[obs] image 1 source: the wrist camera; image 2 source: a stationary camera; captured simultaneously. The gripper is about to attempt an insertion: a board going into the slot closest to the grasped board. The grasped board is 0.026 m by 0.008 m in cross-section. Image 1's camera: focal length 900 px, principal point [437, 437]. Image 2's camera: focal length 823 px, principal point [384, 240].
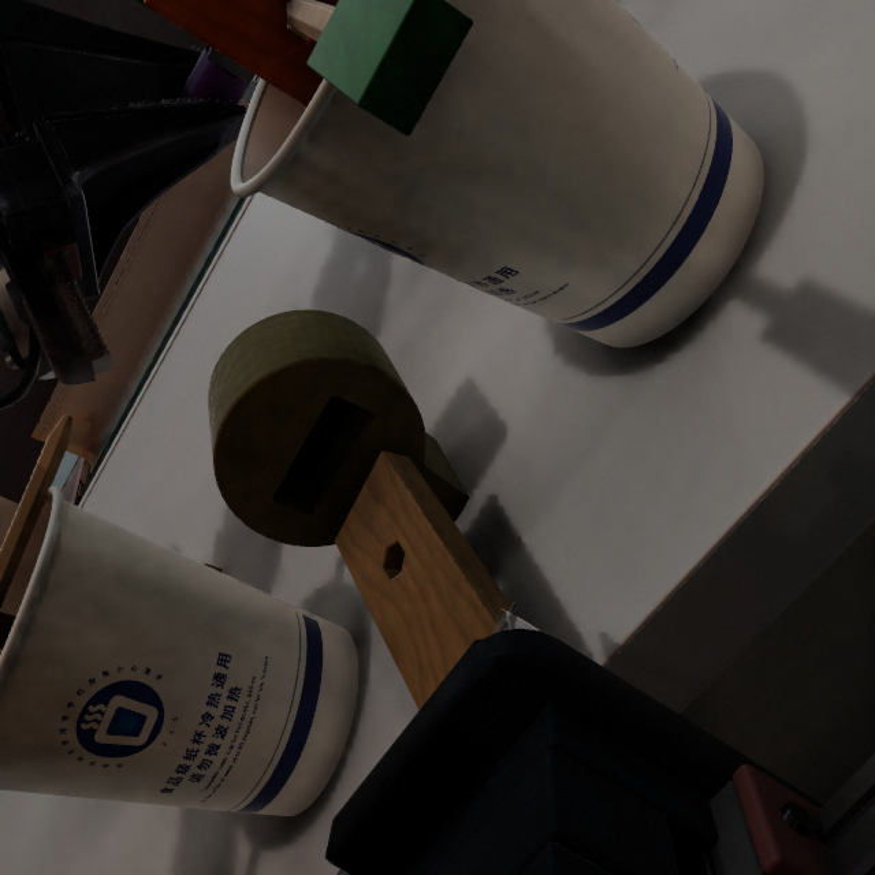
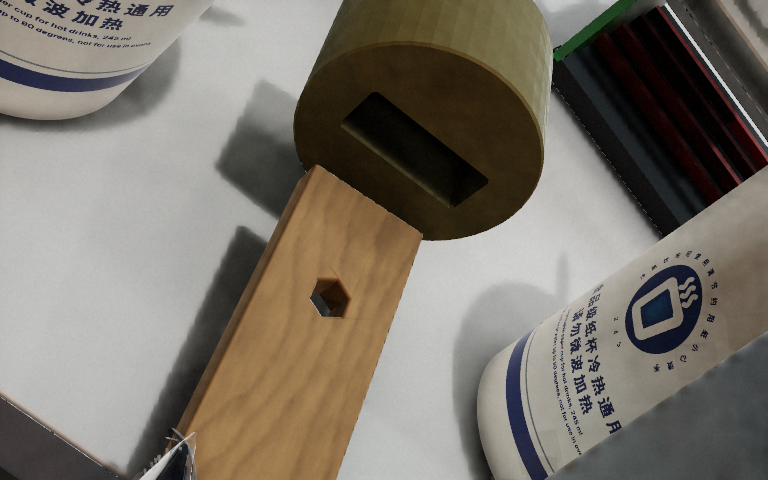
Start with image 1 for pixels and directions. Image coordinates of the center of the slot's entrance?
[323, 457]
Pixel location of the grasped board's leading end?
[371, 499]
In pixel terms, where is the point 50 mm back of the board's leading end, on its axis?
[458, 648]
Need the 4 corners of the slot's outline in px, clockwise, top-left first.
[332, 394], [376, 414], [315, 517], [270, 500]
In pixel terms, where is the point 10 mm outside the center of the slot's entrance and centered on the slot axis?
[330, 478]
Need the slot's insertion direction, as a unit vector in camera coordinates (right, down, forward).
[-0.26, -0.44, 0.86]
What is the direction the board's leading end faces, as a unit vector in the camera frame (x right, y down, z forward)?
[-0.38, -0.51, 0.77]
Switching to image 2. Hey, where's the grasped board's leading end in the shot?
[362, 206]
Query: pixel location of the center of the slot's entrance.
[415, 153]
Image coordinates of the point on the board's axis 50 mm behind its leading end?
[265, 434]
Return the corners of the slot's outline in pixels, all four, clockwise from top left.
[337, 124], [374, 89], [491, 181], [451, 209]
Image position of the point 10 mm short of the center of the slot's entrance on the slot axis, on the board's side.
[406, 187]
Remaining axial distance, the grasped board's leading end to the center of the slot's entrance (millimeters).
8.3 mm
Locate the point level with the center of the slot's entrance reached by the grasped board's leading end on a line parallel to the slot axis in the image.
[370, 179]
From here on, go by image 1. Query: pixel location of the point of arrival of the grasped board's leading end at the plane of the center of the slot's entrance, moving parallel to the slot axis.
[364, 482]
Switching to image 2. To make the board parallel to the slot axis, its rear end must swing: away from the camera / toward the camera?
Toward
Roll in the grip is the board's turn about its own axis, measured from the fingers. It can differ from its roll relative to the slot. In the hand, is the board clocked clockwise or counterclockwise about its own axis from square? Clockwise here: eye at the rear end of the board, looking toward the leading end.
Counterclockwise
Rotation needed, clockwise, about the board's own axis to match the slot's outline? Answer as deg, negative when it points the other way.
4
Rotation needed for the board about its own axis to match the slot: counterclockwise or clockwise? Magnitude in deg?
Clockwise, 4°
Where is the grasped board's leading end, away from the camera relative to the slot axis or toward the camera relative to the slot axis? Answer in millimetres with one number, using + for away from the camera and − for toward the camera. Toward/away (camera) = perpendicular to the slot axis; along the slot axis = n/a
10.0
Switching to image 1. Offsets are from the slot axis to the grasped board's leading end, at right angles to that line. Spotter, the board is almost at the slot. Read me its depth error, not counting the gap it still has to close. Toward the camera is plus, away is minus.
-10.0 mm
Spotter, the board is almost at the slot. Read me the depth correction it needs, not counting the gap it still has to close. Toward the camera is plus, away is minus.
+10.0 mm
